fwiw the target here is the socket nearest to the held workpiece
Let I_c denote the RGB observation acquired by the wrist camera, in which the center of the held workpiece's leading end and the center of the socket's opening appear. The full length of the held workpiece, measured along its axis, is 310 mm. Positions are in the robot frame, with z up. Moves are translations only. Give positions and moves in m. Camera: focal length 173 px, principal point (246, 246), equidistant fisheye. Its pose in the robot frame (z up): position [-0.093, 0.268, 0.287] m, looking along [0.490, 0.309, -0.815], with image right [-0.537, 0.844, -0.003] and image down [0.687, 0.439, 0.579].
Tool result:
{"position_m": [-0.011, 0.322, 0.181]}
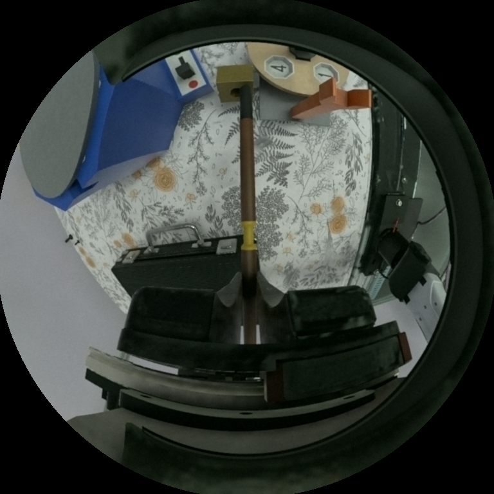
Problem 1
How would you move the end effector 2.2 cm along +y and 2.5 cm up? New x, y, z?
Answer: [-0.011, 0.344, 0.206]
